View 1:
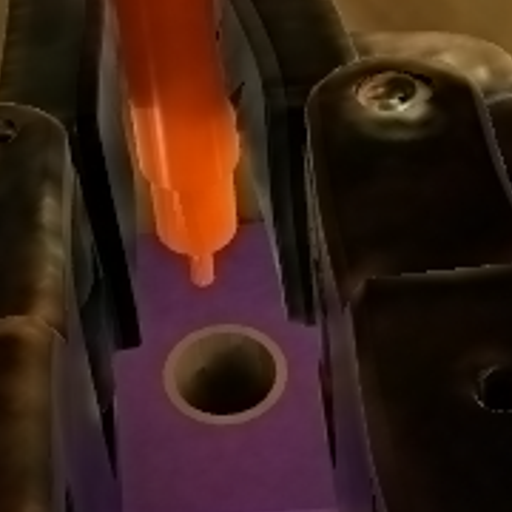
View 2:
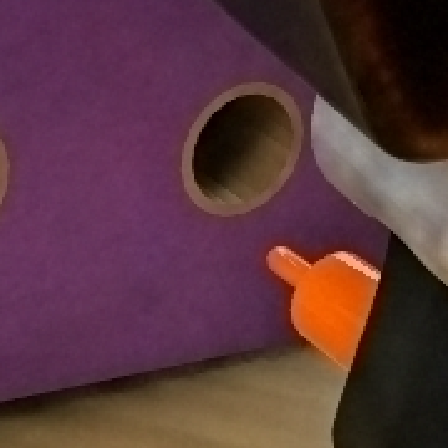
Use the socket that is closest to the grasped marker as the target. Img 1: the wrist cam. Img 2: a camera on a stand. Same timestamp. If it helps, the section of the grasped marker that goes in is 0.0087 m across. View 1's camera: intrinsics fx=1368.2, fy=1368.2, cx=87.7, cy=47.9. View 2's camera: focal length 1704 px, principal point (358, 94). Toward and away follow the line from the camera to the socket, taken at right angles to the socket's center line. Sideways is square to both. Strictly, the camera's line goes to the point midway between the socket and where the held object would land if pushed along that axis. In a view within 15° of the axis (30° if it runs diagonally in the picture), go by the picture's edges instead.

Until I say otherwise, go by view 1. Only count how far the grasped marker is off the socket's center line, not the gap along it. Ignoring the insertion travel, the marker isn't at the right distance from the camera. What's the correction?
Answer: Bring it closer to the camera.
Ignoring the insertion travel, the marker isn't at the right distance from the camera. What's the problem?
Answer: It's too far from the camera.
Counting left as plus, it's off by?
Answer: 0.8 mm
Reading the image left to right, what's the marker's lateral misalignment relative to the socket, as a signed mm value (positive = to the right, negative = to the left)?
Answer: -0.8 mm
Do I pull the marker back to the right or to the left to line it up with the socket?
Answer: right
